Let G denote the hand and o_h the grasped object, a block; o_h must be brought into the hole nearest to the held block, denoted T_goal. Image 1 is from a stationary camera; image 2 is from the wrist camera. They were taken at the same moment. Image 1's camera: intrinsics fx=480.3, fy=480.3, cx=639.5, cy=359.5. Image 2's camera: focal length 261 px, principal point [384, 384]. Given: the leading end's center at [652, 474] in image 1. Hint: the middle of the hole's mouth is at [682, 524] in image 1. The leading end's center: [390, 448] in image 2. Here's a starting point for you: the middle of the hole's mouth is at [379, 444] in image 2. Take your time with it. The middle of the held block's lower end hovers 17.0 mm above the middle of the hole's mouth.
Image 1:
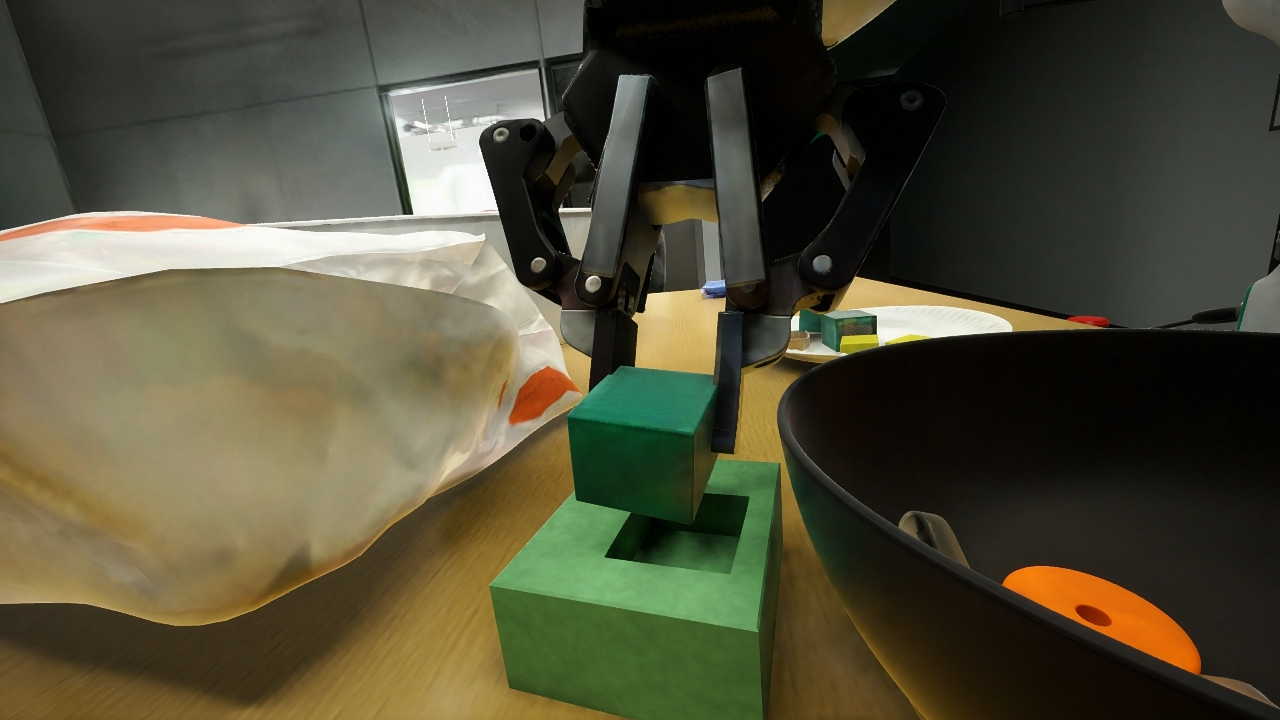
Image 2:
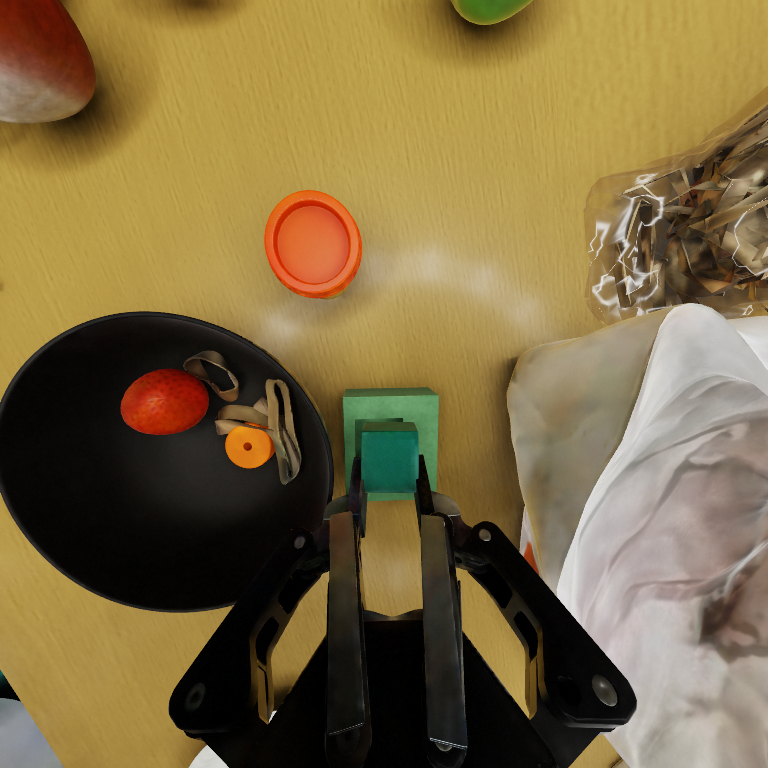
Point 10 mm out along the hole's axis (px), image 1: [679, 492]
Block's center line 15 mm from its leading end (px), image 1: [652, 425]
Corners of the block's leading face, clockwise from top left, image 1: [622, 436], [720, 451], [693, 526], [573, 501]
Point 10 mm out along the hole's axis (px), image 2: [380, 449]
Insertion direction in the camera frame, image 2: [-0.06, -0.16, 0.98]
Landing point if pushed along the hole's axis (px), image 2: [388, 438]
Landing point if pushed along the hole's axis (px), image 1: [658, 529]

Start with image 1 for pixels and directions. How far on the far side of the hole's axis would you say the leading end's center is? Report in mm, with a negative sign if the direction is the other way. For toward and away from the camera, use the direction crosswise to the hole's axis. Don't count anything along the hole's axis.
-1.6

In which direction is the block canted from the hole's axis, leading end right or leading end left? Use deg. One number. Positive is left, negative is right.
4

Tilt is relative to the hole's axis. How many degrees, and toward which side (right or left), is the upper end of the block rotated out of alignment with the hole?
4° to the right

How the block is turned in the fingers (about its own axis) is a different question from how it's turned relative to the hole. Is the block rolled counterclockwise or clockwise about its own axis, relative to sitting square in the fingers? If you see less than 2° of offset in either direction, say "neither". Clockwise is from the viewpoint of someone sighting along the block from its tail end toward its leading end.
Clockwise

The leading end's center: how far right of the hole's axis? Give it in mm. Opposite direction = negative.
-6.9

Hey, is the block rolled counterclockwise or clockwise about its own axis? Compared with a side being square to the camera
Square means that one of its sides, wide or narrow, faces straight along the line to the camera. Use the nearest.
Clockwise

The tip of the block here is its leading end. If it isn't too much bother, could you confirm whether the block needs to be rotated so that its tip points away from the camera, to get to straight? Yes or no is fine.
No

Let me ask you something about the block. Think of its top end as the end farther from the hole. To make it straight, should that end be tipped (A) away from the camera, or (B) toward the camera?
A
